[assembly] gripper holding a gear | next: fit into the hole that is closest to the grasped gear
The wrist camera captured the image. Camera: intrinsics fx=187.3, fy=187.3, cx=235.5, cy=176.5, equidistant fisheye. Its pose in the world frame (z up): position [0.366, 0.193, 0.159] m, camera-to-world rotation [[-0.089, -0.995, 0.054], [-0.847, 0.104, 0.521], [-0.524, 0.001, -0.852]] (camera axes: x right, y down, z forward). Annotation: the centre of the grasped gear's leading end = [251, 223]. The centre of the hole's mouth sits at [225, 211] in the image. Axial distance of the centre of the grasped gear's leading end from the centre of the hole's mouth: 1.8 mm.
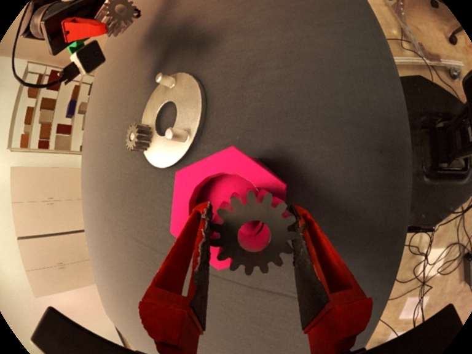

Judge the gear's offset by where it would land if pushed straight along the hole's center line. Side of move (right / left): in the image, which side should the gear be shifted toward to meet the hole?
Left
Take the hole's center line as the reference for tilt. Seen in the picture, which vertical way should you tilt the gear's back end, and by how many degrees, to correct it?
Up, 2°
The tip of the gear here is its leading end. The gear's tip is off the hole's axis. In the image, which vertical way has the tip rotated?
Up
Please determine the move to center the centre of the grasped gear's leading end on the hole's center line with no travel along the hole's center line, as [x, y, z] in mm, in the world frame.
[8.4, 13.3, 6.8]
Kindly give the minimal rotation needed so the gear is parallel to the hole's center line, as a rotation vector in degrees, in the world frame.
[-3, 2, 1]
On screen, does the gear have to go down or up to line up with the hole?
Up
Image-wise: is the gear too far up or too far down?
Too far down
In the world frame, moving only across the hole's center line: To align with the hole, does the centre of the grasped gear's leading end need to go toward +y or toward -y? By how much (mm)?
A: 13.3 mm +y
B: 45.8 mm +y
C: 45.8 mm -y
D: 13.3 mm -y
A
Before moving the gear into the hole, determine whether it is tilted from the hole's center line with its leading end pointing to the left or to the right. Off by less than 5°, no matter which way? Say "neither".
neither
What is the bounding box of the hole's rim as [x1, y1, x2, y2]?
[188, 172, 264, 247]
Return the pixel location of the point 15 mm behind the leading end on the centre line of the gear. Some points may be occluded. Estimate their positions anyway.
[252, 230]
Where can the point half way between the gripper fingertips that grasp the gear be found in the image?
[252, 214]
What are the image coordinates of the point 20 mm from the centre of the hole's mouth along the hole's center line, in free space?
[219, 216]
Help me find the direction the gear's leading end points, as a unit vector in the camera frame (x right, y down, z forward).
[0.02, 0.01, 1.00]
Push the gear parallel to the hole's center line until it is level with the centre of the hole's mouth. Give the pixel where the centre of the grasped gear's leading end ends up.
[251, 222]
